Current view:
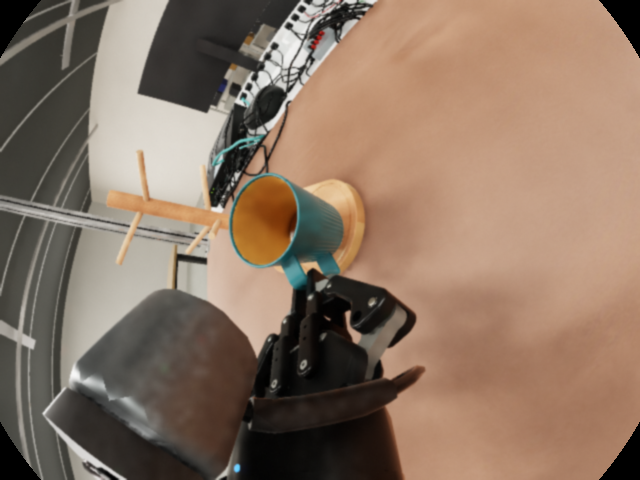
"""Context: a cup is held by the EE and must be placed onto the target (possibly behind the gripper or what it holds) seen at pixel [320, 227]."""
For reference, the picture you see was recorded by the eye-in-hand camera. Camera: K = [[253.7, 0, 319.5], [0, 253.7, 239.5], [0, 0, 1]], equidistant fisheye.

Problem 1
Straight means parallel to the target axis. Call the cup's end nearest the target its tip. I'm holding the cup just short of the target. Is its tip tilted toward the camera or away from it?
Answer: Away from the camera.
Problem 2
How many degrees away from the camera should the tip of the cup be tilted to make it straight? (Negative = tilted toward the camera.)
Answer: -24°
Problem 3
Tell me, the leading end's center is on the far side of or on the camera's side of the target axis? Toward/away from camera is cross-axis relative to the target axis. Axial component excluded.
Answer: camera's side
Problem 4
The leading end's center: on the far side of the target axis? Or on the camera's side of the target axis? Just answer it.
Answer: camera's side
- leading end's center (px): (317, 231)
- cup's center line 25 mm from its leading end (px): (305, 228)
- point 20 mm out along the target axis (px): (308, 224)
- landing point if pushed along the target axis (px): (334, 235)
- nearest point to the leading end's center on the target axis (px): (304, 223)
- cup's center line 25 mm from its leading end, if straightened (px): (299, 227)
